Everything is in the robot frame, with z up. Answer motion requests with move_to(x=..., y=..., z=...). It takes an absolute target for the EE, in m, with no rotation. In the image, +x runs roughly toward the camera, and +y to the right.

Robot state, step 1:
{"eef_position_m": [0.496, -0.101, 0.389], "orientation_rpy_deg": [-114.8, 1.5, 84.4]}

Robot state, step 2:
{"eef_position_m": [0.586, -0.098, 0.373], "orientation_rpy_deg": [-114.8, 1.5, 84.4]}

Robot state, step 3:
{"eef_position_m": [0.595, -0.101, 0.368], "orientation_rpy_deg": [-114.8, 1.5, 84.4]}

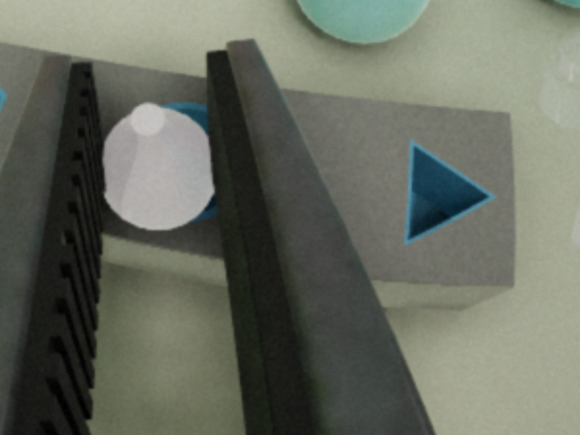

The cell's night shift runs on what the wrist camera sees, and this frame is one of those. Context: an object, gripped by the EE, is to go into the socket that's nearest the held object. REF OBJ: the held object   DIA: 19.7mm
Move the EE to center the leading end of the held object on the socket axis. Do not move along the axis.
move_to(x=0.592, y=-0.097, z=0.368)
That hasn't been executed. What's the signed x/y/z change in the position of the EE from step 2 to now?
[0.009, -0.003, -0.005]
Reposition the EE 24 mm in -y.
move_to(x=0.595, y=-0.125, z=0.368)
